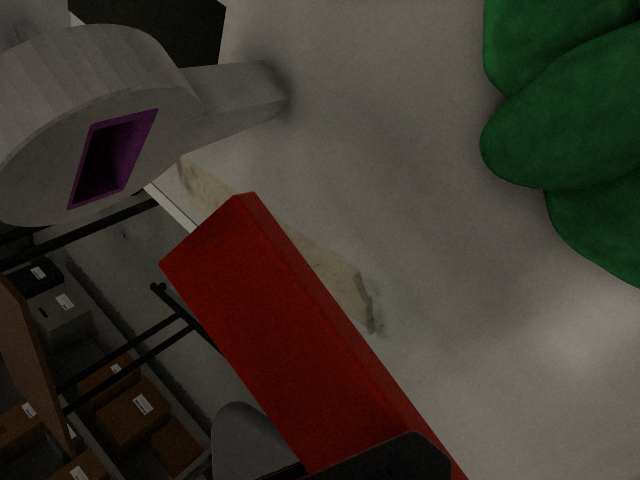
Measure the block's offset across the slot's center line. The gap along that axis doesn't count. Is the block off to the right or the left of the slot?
It's off to the right.

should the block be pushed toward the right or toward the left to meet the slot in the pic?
toward the left

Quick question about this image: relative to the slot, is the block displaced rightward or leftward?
It's displaced rightward.
